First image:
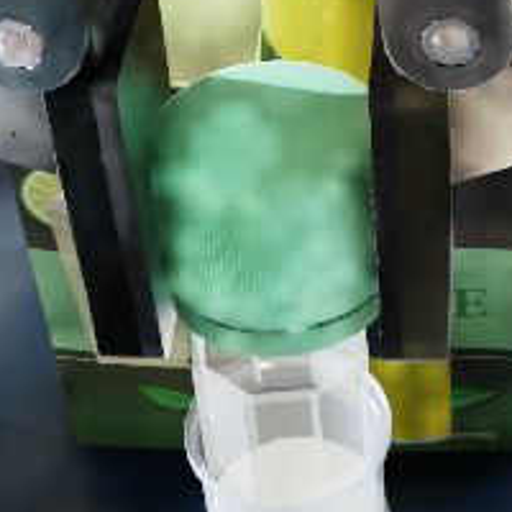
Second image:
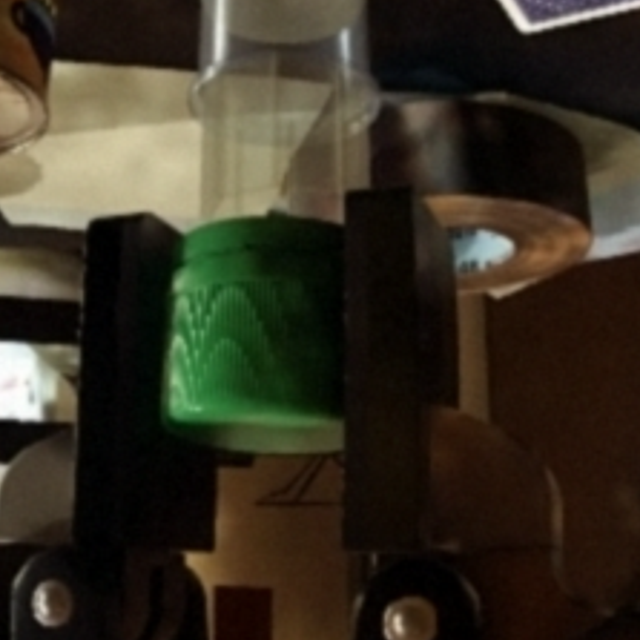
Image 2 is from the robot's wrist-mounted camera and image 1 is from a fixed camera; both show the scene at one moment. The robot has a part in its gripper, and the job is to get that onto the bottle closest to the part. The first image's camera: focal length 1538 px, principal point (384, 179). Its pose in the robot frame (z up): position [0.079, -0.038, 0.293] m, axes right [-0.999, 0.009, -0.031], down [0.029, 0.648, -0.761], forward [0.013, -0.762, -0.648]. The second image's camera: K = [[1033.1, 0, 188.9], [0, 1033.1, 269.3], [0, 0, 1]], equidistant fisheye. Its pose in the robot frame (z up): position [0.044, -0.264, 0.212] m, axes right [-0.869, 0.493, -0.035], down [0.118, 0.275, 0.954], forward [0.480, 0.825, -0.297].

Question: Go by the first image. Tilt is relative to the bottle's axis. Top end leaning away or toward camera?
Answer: away
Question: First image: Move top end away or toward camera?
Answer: toward
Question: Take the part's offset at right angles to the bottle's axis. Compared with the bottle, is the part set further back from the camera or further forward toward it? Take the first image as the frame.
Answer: Further back
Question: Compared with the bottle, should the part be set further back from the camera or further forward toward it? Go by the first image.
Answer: Further forward
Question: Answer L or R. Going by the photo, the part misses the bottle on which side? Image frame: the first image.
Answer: R
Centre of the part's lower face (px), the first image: (283, 278)
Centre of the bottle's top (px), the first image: (279, 336)
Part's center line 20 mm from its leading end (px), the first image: (269, 131)
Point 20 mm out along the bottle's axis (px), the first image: (264, 201)
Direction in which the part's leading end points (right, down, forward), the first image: [0.03, 0.79, 0.61]
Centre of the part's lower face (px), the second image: (280, 256)
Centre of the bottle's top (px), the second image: (284, 216)
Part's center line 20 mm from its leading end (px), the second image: (273, 426)
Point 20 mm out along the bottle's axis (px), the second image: (283, 379)
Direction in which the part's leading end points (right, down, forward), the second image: [0.06, -0.94, 0.34]
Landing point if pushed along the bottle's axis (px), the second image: (280, 207)
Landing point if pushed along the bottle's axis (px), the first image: (287, 317)
